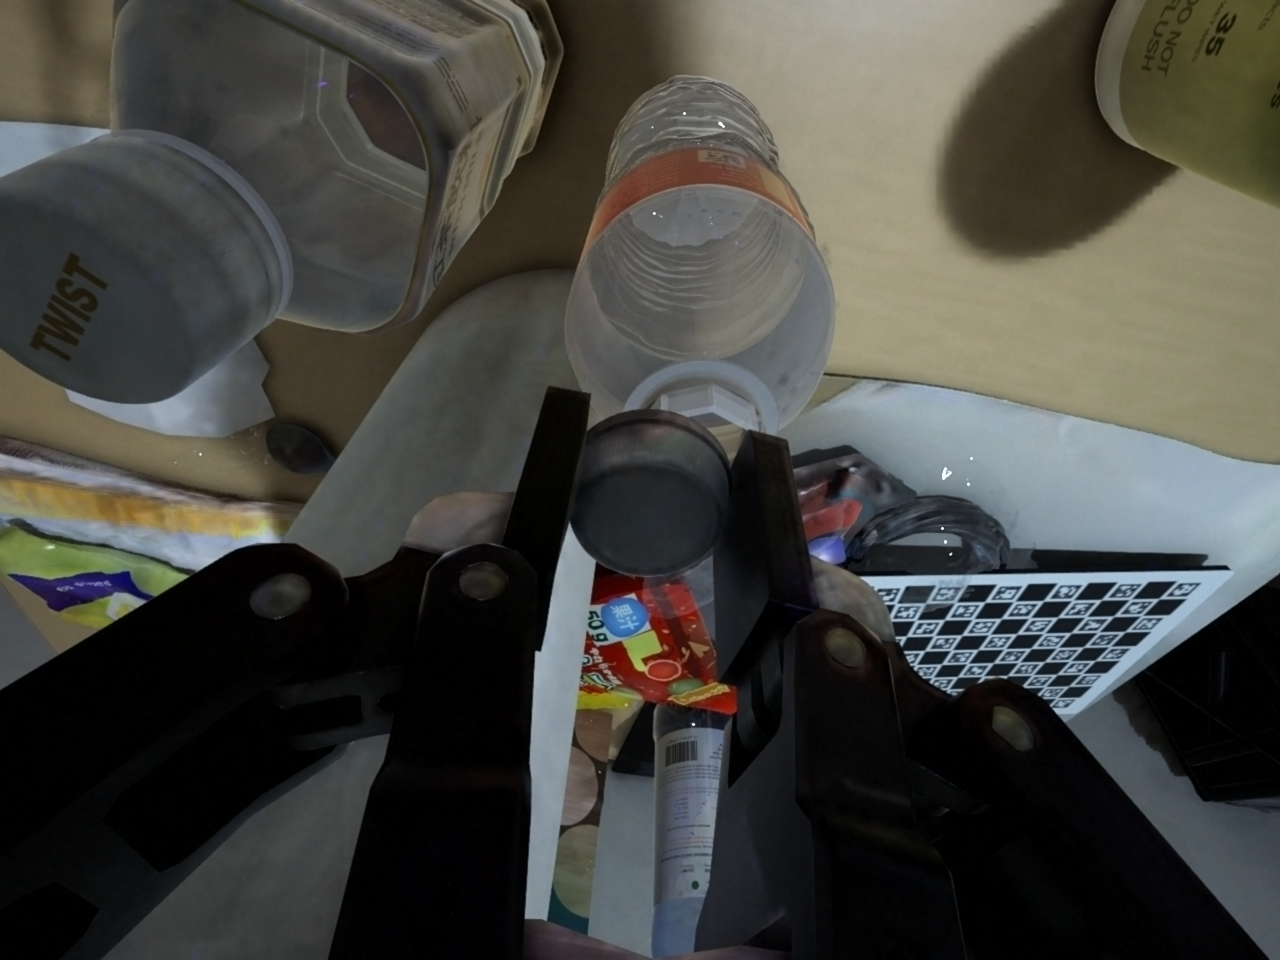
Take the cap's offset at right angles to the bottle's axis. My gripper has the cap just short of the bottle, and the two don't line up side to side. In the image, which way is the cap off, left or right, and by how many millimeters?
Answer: Left, 9.4 mm
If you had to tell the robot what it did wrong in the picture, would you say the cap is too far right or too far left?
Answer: I'd say it's too far left.
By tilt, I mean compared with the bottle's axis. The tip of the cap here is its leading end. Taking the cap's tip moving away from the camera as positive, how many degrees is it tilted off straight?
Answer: 5°
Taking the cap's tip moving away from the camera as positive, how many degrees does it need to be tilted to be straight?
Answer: -5°
